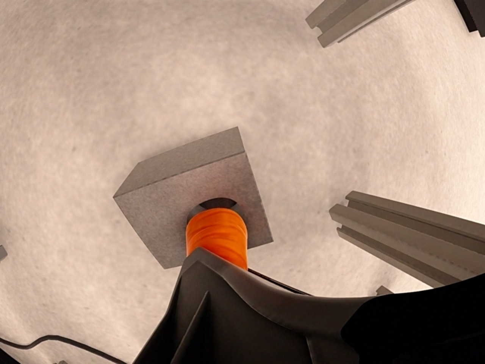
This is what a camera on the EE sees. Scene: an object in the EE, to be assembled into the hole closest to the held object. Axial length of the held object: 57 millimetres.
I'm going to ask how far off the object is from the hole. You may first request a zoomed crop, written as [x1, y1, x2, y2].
[150, 180, 280, 310]
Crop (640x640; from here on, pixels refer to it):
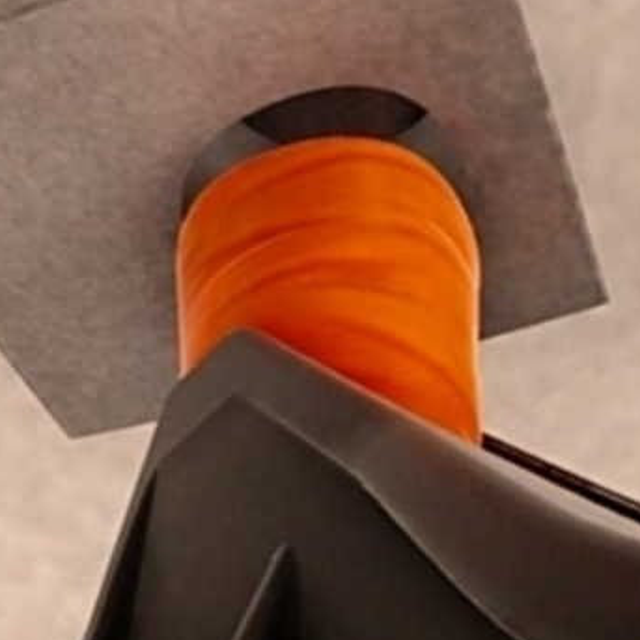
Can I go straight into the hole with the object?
Yes. It's lined up and straight, so guide it straight in.
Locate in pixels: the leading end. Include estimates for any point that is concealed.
[327, 247]
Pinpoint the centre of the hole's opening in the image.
[328, 210]
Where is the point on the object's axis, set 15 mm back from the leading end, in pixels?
[325, 352]
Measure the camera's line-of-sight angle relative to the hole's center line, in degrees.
39 degrees
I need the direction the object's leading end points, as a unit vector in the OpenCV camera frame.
[-0.07, -0.50, 0.86]
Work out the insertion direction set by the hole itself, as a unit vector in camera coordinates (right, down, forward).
[-0.09, -0.47, 0.88]
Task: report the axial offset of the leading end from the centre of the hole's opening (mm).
6 mm
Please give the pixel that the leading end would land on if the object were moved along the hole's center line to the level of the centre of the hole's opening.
[327, 212]
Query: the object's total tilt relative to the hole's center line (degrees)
2 degrees
